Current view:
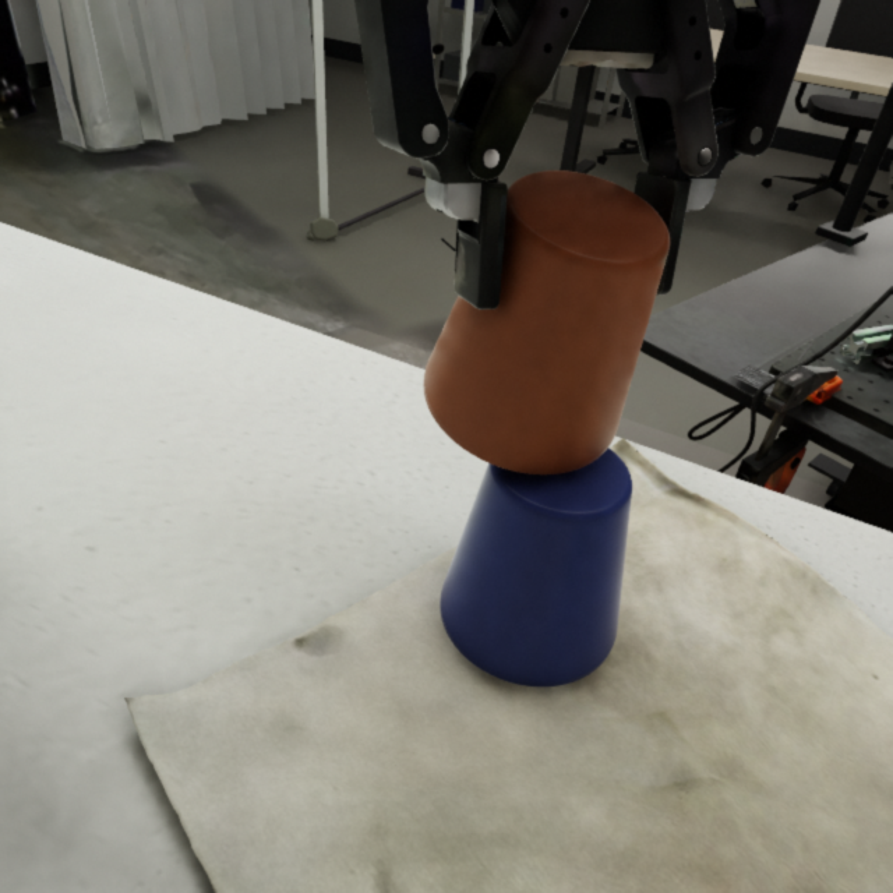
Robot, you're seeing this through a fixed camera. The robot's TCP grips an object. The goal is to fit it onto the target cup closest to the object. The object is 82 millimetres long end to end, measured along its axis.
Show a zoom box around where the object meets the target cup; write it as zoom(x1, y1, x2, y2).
zoom(320, 140, 850, 670)
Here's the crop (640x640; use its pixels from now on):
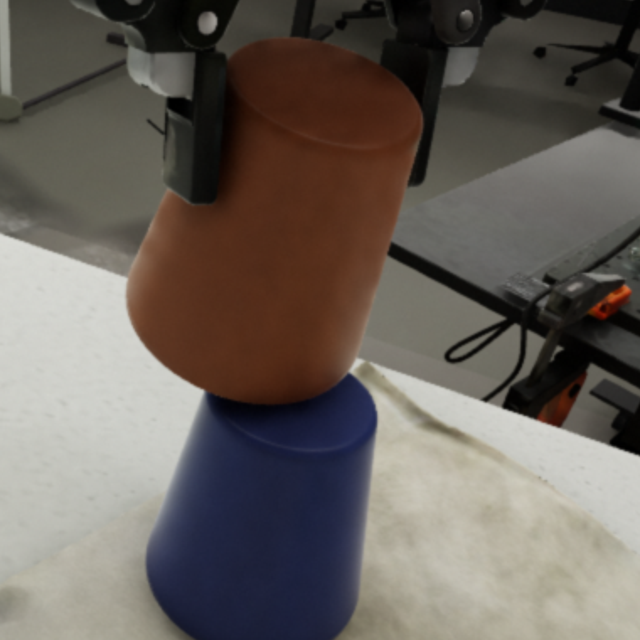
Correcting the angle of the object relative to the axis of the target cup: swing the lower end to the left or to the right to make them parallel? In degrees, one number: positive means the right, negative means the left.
8
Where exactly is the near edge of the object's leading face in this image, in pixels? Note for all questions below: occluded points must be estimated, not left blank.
(218, 397)
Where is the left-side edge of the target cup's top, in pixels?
(209, 378)
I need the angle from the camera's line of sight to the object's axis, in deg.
48 degrees
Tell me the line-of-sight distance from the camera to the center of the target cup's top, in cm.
27.6 cm
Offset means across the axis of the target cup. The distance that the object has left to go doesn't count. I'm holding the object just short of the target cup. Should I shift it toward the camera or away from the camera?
I should shift it toward the camera.
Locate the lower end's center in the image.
(242, 311)
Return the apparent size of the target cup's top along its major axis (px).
170 px
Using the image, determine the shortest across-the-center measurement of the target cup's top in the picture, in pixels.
101 px
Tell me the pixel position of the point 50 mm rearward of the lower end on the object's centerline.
(288, 188)
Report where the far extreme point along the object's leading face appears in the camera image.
(263, 240)
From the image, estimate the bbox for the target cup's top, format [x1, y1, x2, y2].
[208, 345, 377, 452]
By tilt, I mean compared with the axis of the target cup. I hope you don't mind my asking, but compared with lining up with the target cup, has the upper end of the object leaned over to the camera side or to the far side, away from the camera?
Camera side
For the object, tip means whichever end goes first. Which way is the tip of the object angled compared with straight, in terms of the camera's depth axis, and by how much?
Away from the camera, 10°
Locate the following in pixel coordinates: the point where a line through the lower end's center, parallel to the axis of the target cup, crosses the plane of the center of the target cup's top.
(237, 341)
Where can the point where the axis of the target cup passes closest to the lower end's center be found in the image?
(300, 365)
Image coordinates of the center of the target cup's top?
(292, 395)
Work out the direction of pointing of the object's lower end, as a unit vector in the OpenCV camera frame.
[-0.19, 0.65, 0.74]
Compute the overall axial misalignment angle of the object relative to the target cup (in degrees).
12 degrees
